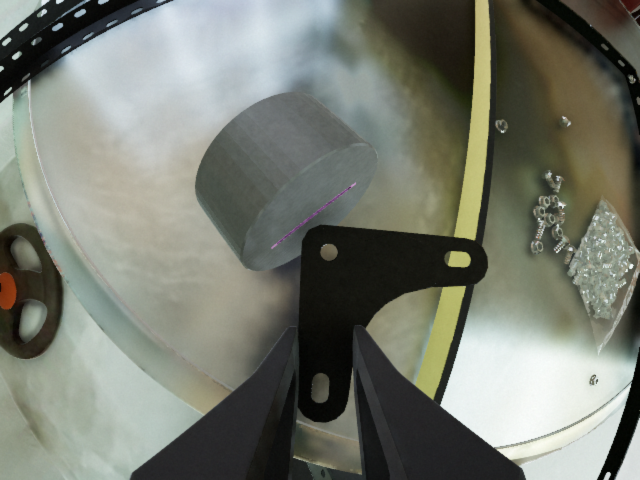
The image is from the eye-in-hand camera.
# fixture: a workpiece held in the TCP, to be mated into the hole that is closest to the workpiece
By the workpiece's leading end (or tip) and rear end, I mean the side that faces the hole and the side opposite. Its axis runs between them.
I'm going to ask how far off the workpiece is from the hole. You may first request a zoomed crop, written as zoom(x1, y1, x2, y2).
zoom(190, 120, 460, 390)
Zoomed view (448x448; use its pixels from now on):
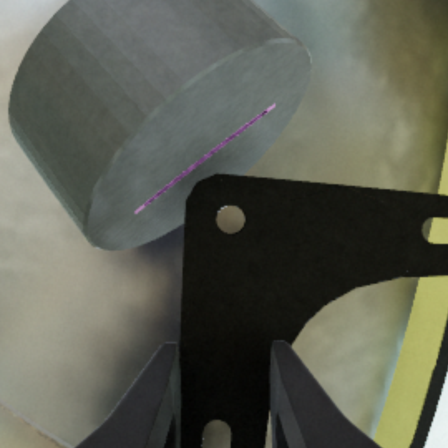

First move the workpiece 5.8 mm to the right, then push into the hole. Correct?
Not yet. Swing the workpiece's rear end 7° toward the viewer, pivoting on its leading end. Then make that move, and guide it straight in.
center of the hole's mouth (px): [207, 155]
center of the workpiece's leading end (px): [196, 182]
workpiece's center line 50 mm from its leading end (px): [346, 347]
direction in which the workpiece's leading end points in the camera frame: [-0.66, -0.73, 0.17]
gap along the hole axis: 3.0 mm
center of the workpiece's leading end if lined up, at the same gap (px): [215, 164]
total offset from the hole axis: 5.8 mm
